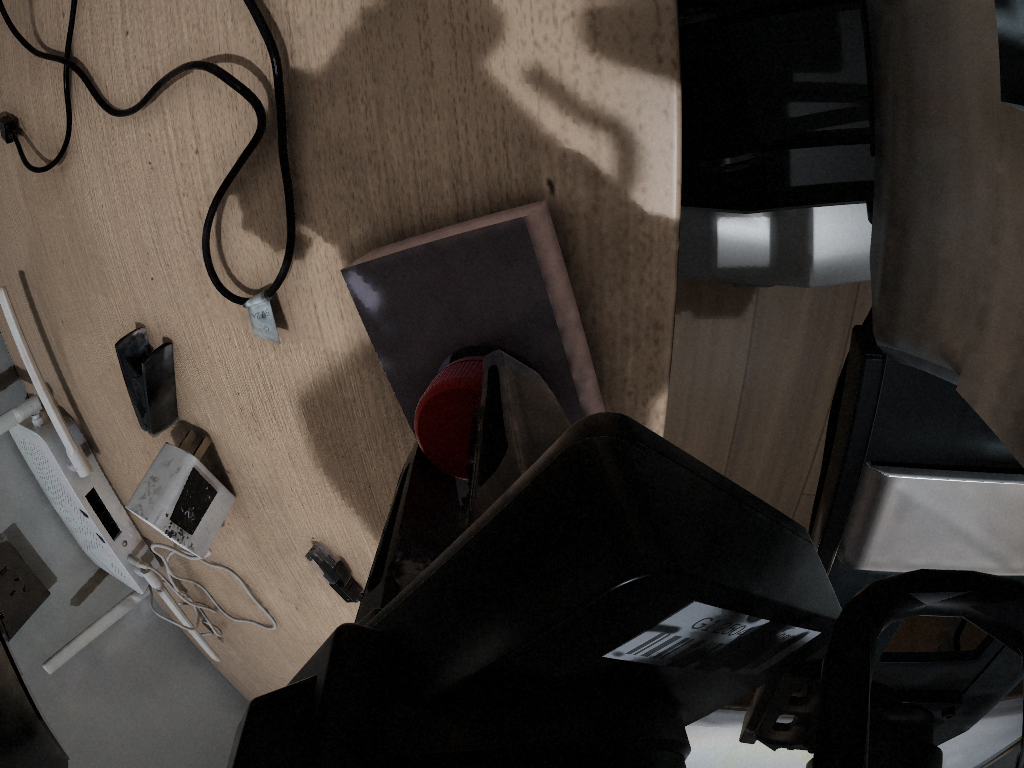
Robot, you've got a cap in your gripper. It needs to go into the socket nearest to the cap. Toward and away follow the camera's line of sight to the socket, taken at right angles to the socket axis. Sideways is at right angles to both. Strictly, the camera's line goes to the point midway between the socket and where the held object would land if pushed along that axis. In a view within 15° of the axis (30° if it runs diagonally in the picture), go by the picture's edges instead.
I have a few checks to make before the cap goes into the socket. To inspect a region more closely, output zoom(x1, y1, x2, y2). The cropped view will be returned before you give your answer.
zoom(380, 280, 630, 530)
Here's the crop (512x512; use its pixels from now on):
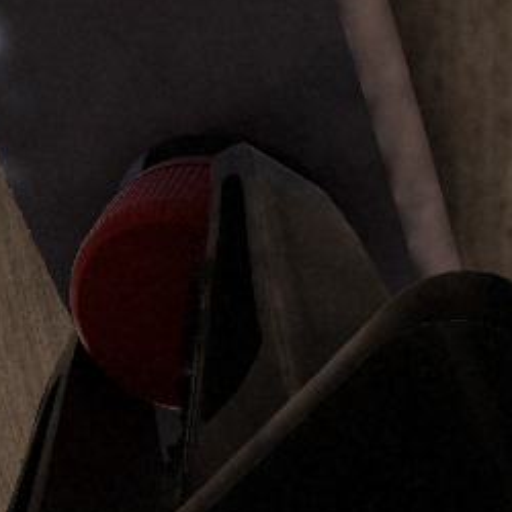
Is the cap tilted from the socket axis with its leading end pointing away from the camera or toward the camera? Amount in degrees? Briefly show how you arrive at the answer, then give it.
Leading end at [208, 261]
10 mm back along its center line: [190, 293]
If it were straight, that would be at [182, 303]
The difference has a component of 11.4 px toward the camera
At about 5.67 px/mm, that's 11.4 / 5.67 = 2.0 mm
Its rear end leans asin(2.0 / 10) = 12° that way, so its leading end points away from the camera
So: Away, 12°
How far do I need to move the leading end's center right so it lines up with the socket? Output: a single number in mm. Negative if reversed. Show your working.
Leading end at [208, 261], socket at [231, 247]
Gap along the axis ≈ 5.0 mm
Pushed straight in, it lands at [220, 241]
Its miss has a component of 12.9 px left
Scale that way ≈ 7.09 px/mm
Offset = 12.9 / 7.09 = 1.8 mm
So: +1.8
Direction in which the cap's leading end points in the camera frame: [0.18, -0.38, 0.91]
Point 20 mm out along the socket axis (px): [181, 332]
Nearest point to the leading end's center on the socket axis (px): [220, 267]
